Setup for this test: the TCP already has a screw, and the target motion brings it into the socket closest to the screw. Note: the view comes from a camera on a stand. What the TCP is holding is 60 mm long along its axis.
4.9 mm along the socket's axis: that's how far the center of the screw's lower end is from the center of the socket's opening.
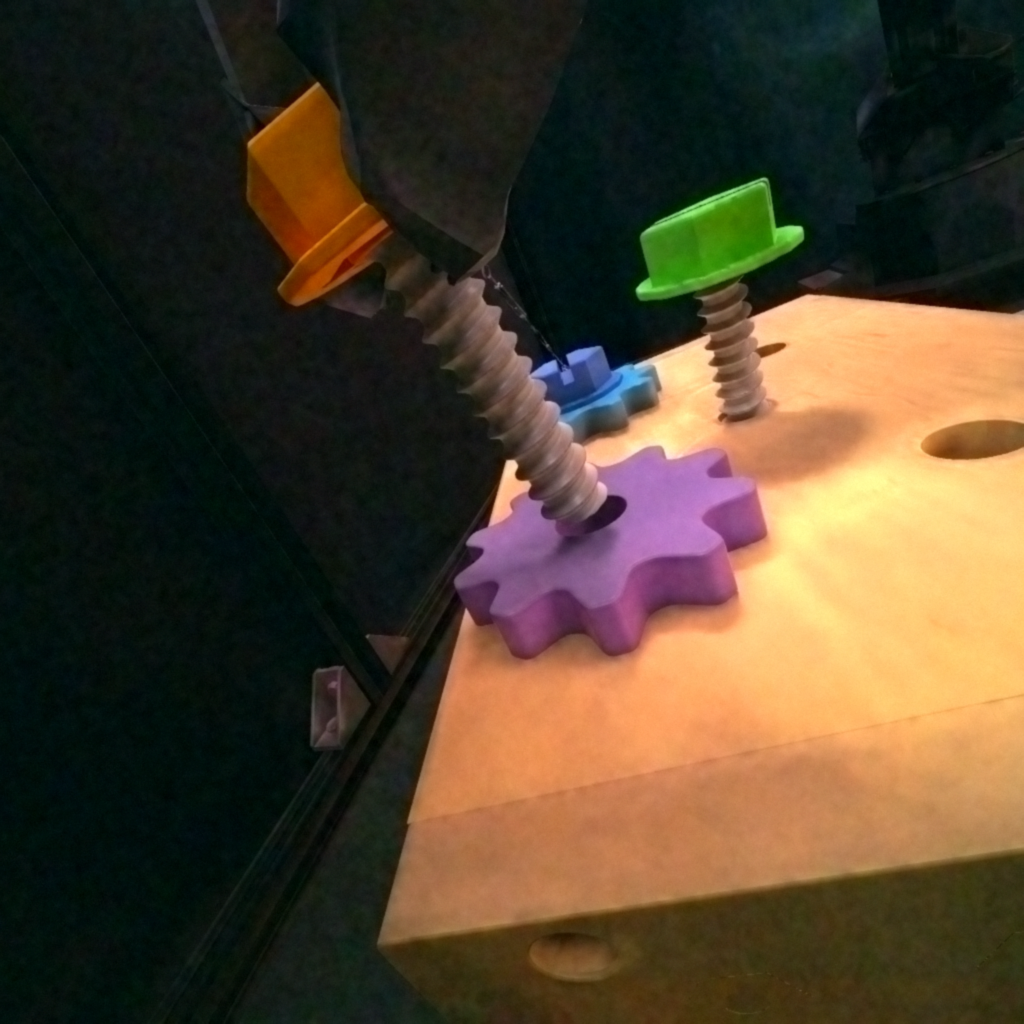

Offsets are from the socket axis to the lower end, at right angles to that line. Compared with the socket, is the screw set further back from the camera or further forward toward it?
Further forward
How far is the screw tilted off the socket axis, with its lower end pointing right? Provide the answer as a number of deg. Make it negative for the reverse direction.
9
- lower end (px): [578, 504]
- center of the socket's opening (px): [589, 514]
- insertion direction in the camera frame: [0.40, 0.84, 0.36]
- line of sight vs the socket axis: 65°
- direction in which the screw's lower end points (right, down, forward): [0.53, 0.74, 0.42]
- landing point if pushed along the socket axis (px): [589, 529]
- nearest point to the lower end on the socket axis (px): [580, 490]
